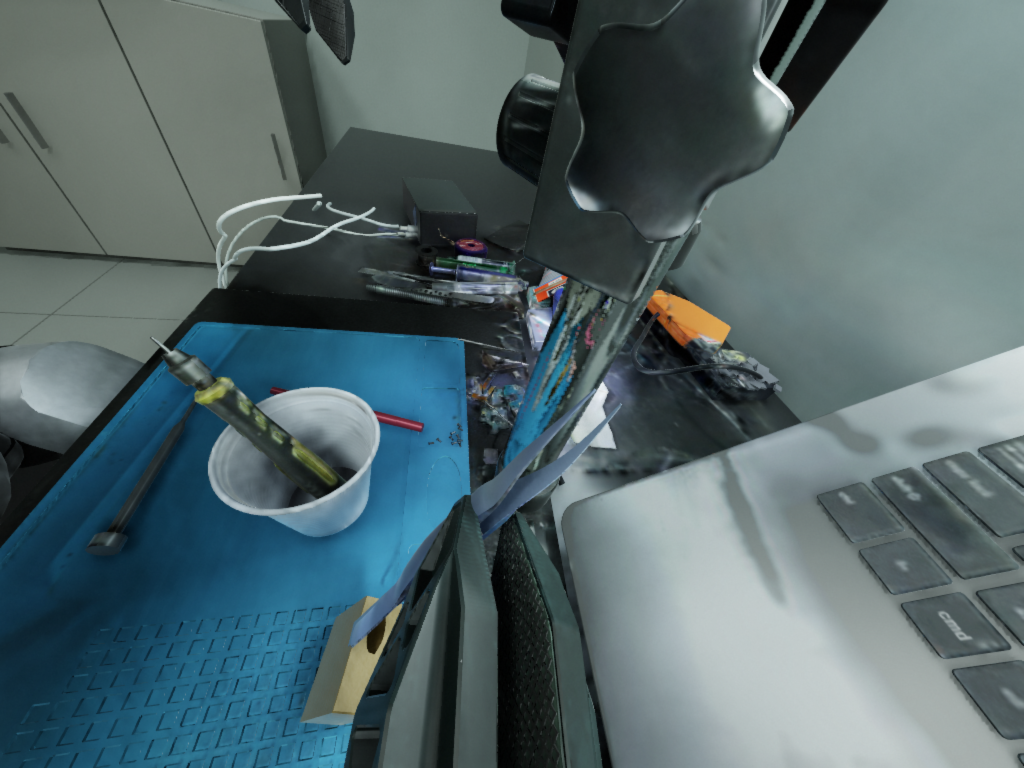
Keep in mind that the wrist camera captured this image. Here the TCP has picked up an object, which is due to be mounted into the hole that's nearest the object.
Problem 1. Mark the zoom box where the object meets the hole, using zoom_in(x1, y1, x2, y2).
zoom_in(290, 590, 400, 700)
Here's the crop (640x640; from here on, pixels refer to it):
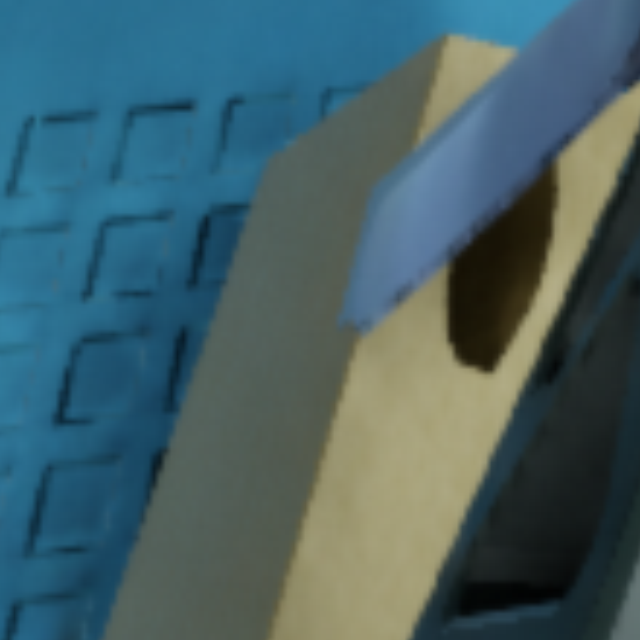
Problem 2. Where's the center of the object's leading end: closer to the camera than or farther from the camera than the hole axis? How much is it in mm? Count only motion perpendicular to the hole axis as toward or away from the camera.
9 mm closer
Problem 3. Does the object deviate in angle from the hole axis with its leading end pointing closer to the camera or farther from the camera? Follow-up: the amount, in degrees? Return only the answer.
2° closer
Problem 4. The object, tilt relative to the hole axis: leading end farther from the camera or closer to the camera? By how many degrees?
2° closer
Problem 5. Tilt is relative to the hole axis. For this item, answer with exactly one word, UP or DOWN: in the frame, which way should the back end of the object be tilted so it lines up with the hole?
DOWN
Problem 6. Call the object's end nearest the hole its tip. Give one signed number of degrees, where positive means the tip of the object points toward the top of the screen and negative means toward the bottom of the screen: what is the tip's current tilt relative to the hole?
-5
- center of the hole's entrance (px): [503, 241]
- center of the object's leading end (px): [364, 259]
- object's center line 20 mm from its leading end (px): [485, 149]
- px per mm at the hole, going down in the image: 16.2
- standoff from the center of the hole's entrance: 2 mm
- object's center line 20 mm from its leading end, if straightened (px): [485, 187]
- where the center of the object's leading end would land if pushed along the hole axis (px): [354, 264]
